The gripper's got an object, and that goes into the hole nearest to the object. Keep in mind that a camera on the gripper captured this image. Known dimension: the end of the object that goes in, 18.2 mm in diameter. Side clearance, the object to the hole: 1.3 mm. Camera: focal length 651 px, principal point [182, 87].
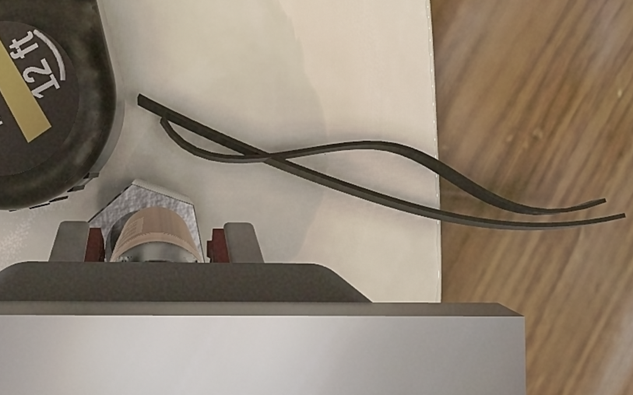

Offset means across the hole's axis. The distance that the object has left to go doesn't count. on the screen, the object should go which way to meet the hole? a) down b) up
a

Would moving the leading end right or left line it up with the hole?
left

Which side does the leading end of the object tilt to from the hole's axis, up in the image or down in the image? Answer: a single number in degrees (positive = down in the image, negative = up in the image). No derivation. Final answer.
-1.2

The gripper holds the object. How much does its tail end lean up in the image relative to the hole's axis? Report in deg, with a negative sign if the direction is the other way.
-1.2
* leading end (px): [155, 241]
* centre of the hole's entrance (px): [144, 249]
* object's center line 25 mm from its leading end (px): [156, 259]
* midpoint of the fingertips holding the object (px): [156, 264]
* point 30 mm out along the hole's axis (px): [140, 268]

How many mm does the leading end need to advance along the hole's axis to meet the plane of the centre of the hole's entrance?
Unclear when looking along the axis: roughly 0 to 16 mm. A side view would help.
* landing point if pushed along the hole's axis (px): [155, 236]
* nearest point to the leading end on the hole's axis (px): [143, 254]
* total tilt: 1.3 degrees
